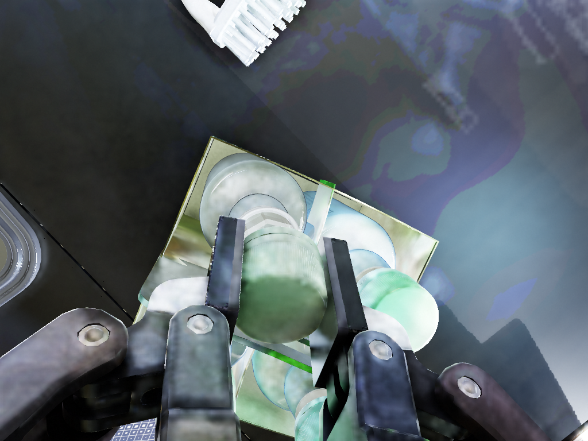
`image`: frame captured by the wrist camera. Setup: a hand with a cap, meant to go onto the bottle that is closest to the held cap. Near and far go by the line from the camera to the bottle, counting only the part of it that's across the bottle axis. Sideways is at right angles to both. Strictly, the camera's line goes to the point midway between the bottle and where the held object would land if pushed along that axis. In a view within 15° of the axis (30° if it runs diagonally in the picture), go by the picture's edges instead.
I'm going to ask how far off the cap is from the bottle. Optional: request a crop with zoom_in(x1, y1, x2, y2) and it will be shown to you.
zoom_in(200, 170, 350, 320)
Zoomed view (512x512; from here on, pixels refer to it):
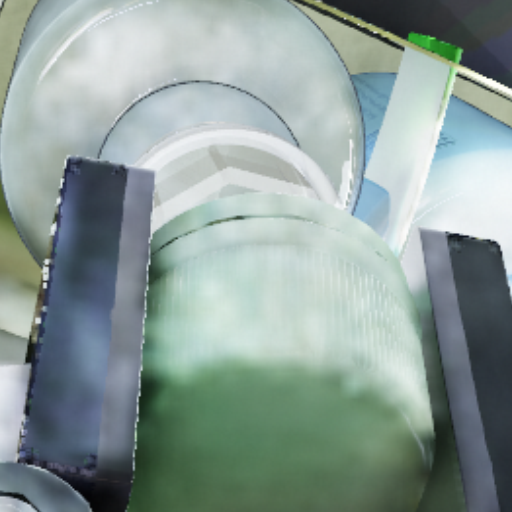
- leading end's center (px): (263, 314)
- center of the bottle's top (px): (241, 279)
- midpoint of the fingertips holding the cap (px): (260, 288)
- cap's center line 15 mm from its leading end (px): (267, 437)
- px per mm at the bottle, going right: 11.1
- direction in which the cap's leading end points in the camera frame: [-0.05, -0.55, 0.84]
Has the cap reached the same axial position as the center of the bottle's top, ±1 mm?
no
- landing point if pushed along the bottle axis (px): (249, 284)
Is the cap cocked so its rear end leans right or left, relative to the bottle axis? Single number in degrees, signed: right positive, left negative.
-14
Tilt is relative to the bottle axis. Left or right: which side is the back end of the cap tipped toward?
Left
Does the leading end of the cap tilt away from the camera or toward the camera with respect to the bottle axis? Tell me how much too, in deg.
toward, 19 degrees
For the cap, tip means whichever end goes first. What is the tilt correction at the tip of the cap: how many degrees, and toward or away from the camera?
19° away from the camera
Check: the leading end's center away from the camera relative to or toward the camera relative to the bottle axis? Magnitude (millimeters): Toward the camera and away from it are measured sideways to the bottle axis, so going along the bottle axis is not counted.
away, 0.8 mm
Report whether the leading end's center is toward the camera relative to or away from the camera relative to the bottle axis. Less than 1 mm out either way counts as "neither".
neither
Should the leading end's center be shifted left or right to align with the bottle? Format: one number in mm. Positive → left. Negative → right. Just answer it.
0.5
